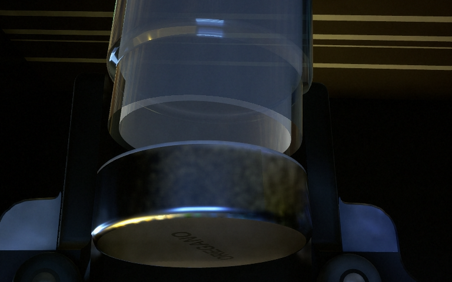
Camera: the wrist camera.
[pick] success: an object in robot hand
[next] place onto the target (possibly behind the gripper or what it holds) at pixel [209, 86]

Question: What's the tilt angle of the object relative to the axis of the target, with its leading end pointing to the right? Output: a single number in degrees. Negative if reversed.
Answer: -4
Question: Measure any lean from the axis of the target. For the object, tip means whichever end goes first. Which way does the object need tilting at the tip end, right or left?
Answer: Right
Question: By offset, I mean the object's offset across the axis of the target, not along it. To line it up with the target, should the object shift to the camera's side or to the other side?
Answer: the camera's side
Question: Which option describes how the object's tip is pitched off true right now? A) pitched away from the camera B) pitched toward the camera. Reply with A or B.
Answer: A
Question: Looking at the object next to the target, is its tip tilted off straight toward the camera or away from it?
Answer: Its tip is tilted off away from the camera.
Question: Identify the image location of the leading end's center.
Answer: (202, 183)
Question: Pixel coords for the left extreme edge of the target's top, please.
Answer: (108, 78)
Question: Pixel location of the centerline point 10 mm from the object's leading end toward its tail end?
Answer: (202, 229)
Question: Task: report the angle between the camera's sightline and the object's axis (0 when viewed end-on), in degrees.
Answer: 70
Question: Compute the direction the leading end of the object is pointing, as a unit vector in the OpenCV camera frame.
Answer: [-0.03, -0.91, 0.42]
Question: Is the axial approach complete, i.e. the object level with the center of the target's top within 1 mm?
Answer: No
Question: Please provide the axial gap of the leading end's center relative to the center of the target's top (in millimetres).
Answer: 18.9
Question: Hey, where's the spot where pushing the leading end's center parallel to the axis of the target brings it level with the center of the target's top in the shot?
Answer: (208, 103)
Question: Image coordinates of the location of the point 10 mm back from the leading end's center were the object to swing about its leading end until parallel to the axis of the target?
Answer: (198, 229)
